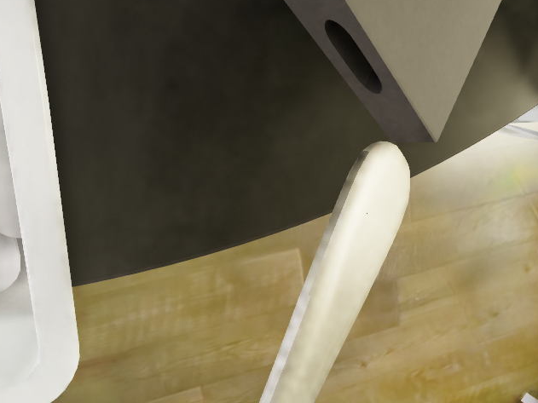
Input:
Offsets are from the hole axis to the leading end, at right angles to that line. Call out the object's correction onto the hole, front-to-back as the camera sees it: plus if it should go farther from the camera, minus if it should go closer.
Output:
-1.9 mm

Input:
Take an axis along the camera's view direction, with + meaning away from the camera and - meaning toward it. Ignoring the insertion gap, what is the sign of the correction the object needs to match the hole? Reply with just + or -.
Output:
-

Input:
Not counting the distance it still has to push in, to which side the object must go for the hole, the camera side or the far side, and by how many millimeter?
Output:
To the camera side, 1.9 mm.

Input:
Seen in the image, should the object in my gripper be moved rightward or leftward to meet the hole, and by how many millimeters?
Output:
Leftward, 17.3 mm

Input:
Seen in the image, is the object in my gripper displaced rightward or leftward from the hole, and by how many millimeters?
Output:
Rightward, 17.3 mm

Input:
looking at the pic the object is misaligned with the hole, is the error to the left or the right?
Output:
to the right

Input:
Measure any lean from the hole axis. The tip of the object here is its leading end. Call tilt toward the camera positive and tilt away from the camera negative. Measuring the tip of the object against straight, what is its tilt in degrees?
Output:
-6°

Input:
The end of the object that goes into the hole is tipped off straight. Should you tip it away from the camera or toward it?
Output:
toward
